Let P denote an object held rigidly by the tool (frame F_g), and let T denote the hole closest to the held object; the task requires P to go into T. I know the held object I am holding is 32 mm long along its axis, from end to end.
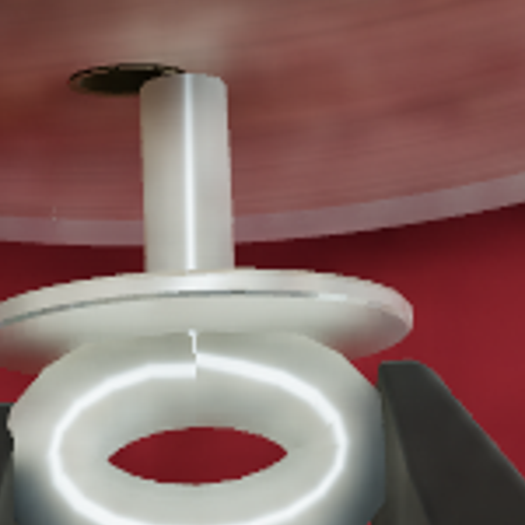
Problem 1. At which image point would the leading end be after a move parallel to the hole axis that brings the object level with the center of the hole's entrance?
(182, 73)

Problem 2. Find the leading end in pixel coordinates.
(183, 87)

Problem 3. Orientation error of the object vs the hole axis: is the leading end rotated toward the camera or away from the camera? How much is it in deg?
5° away

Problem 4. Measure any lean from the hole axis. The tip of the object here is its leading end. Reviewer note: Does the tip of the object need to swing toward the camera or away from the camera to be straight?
The tip needs to swing 5° toward the camera.

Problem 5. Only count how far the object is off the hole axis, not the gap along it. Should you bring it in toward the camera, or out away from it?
Out away from it

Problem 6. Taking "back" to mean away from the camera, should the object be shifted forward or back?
back

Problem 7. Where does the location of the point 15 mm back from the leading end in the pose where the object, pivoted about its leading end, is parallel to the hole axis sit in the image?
(194, 319)

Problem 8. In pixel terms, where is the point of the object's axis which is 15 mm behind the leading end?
(192, 316)

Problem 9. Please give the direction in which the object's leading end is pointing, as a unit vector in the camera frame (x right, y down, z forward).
[-0.05, -0.92, 0.40]

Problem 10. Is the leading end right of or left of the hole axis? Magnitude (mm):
3.6 mm right

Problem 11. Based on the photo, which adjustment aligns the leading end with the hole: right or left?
left

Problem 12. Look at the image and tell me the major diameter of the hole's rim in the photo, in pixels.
95

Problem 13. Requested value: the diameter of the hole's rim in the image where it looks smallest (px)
23

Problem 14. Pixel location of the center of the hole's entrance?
(127, 83)

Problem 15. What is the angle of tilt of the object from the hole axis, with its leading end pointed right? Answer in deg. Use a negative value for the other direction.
1

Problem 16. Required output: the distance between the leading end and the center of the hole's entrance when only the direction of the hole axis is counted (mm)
1.0
